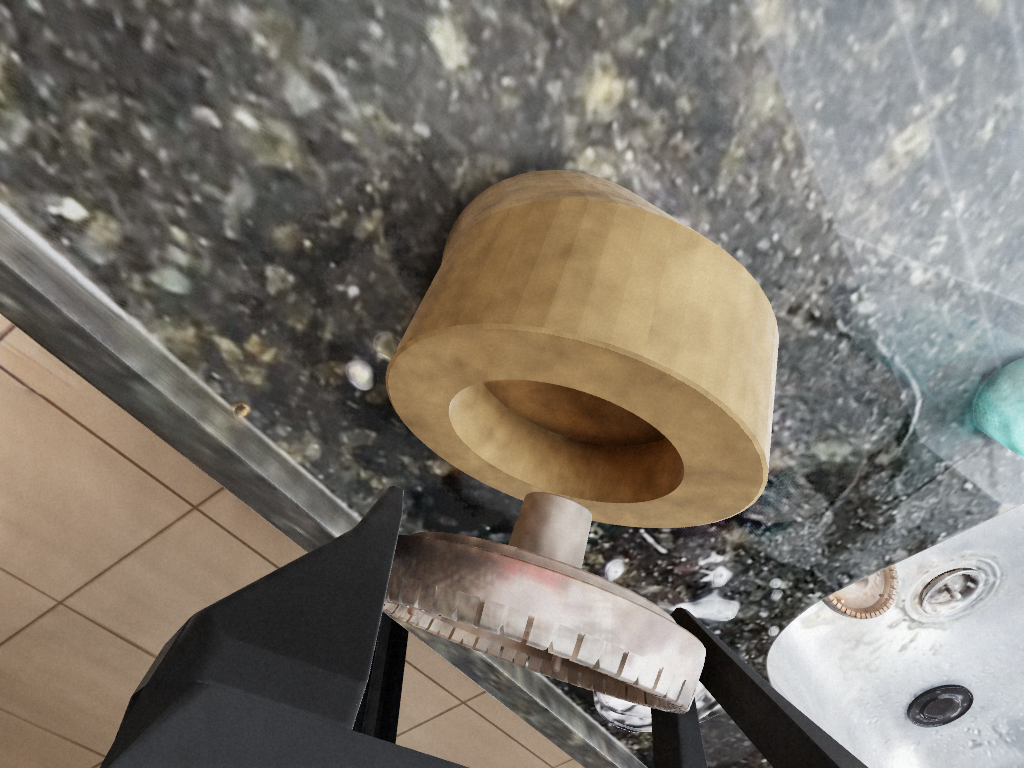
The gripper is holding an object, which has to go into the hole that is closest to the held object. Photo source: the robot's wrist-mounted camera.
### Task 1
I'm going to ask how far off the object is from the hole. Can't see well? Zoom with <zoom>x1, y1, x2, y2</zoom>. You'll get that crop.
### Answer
<zoom>480, 240, 960, 720</zoom>
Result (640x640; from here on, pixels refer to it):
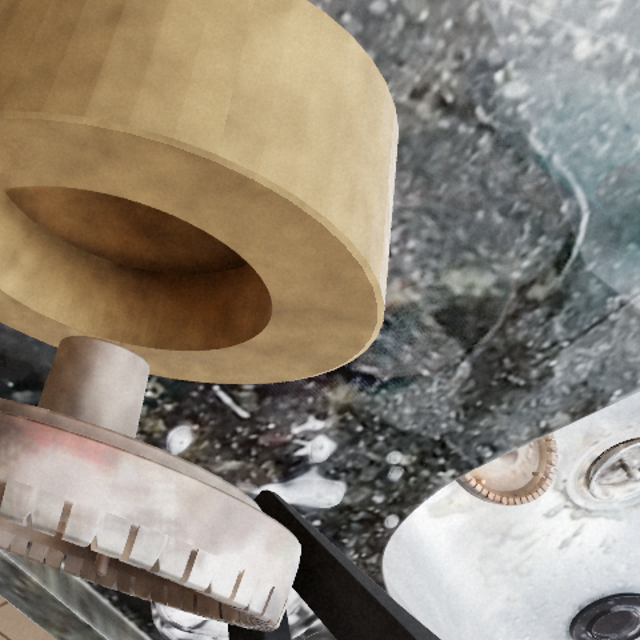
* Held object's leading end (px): [104, 355]
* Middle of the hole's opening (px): [107, 279]
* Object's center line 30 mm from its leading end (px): [62, 506]
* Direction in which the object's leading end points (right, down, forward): [0.30, -0.82, 0.48]
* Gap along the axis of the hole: 21 mm
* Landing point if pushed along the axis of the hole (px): [129, 268]

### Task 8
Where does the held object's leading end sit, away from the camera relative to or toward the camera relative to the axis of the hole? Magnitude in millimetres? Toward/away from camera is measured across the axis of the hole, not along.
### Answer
Toward, 9 mm

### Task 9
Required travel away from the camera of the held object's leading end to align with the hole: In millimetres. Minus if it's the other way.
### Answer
9

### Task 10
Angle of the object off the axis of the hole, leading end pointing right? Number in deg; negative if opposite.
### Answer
0

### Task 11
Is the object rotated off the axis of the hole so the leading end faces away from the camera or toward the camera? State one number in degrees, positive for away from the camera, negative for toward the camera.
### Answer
-1
